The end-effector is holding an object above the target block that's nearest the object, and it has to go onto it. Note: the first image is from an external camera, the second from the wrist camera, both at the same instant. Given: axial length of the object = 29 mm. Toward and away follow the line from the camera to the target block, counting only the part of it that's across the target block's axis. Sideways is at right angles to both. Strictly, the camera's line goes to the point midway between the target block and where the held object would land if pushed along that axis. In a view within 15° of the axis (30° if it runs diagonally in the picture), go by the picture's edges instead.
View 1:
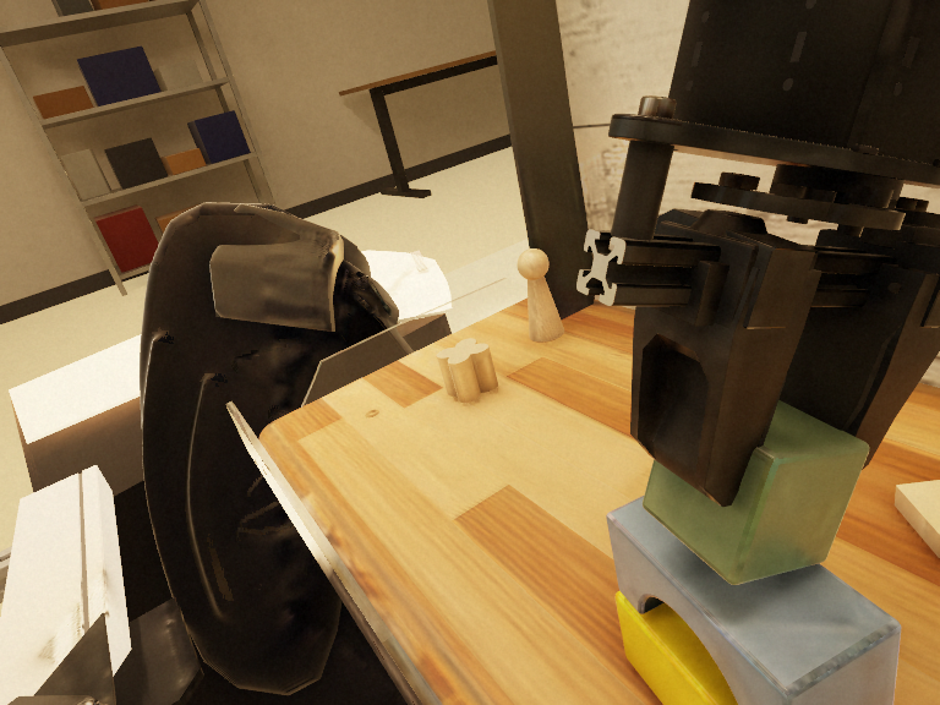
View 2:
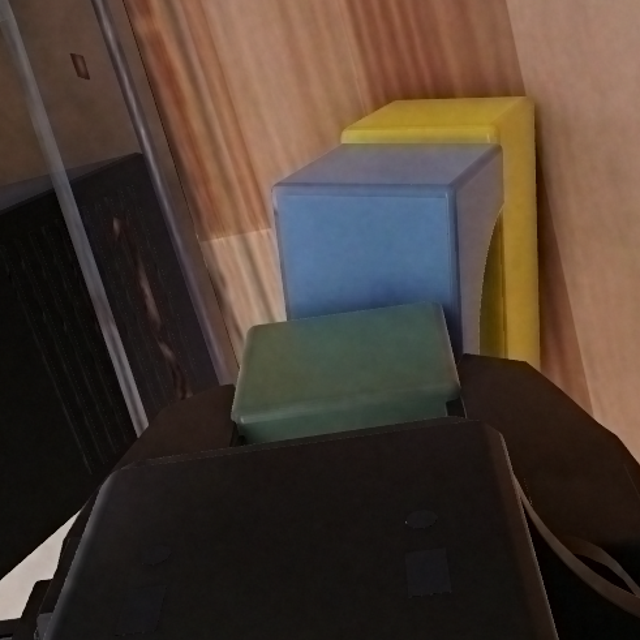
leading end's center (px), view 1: (728, 534)
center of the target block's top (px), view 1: (729, 558)
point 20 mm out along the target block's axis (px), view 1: (724, 490)
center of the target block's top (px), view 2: (373, 373)
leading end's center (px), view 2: (356, 395)
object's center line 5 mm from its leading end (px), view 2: (356, 410)
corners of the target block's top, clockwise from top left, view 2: (266, 184), (454, 186), (470, 546), (308, 524)
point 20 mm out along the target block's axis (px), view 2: (324, 430)
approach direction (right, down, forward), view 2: [0.35, -0.43, 0.83]
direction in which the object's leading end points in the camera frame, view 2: [-0.03, -0.46, 0.89]
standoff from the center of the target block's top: 7.4 mm
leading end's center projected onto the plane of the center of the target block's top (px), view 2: (373, 375)
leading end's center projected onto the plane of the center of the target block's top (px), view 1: (730, 559)
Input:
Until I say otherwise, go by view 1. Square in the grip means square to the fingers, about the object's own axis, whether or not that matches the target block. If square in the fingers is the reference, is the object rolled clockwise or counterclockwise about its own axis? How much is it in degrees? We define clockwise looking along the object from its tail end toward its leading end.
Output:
clockwise, 1°
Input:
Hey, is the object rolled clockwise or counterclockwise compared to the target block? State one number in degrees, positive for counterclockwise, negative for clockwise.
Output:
3
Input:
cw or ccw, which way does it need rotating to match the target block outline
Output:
cw
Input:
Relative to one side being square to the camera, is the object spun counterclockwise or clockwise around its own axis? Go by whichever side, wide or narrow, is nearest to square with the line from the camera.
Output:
clockwise
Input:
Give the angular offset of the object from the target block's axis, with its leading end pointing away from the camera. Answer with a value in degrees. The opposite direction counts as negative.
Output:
-13
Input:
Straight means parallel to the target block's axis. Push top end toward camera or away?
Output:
toward
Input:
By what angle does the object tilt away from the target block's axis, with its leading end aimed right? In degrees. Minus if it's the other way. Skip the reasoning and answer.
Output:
-18
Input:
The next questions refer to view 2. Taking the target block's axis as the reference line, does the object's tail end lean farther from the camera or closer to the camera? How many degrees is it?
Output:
closer, 13°
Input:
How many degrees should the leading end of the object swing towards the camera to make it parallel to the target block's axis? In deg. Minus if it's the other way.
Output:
13
